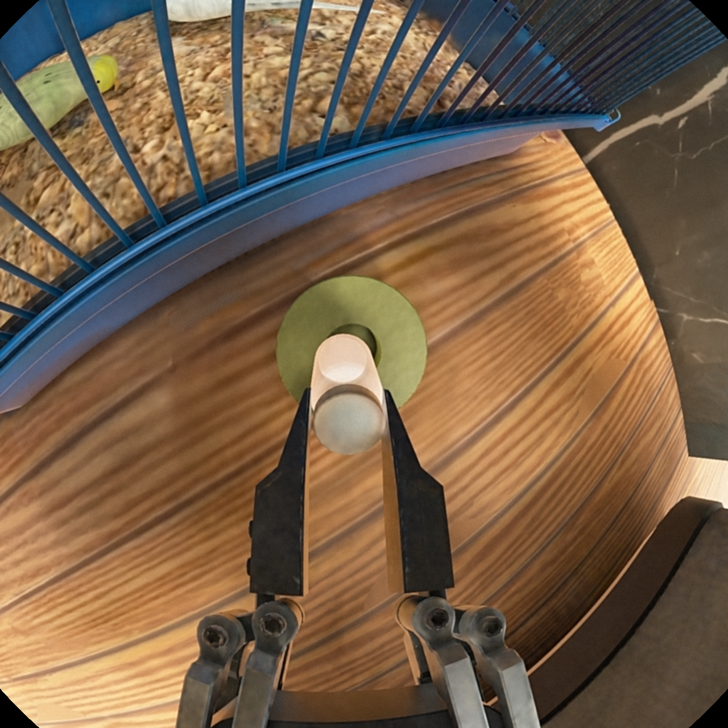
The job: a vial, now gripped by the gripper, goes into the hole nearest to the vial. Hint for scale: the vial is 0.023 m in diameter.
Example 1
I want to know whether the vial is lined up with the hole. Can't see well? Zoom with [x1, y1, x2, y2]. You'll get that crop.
[250, 290, 430, 470]
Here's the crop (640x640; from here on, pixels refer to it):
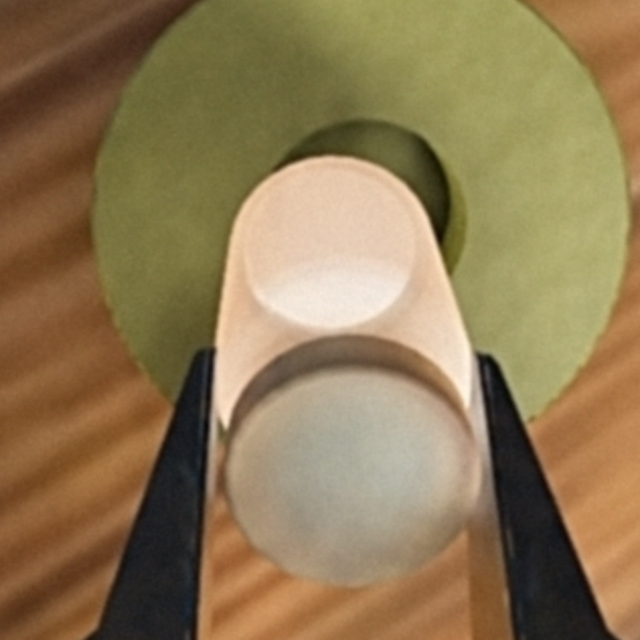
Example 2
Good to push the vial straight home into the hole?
Not yet. Swing the vial's back end 11° up in the image, pivoting on its leading end. Shift the vial 3.9 mm right and 2.3 mm up in the image. Then push it straight in.
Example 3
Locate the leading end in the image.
(331, 249)
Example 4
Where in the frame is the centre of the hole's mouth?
(363, 223)
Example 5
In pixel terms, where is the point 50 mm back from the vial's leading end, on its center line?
(352, 473)
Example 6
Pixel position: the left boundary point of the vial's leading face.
(231, 251)
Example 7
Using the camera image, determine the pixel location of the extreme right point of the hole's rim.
(467, 222)
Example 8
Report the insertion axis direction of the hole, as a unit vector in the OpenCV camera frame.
[-0.07, -0.17, 0.98]
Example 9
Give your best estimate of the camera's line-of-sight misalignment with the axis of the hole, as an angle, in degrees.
8°
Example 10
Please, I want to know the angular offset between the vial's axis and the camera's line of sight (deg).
20°
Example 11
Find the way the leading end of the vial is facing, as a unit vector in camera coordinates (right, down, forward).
[-0.09, -0.35, 0.93]
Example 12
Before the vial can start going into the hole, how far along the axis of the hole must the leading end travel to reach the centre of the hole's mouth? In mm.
Hard to tell when looking along the axis: probably 0 to 12 mm. A look from the side would help.
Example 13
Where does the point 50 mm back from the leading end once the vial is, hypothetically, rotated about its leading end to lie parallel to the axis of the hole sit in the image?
(337, 356)
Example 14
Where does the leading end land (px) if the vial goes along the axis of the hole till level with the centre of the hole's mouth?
(331, 242)
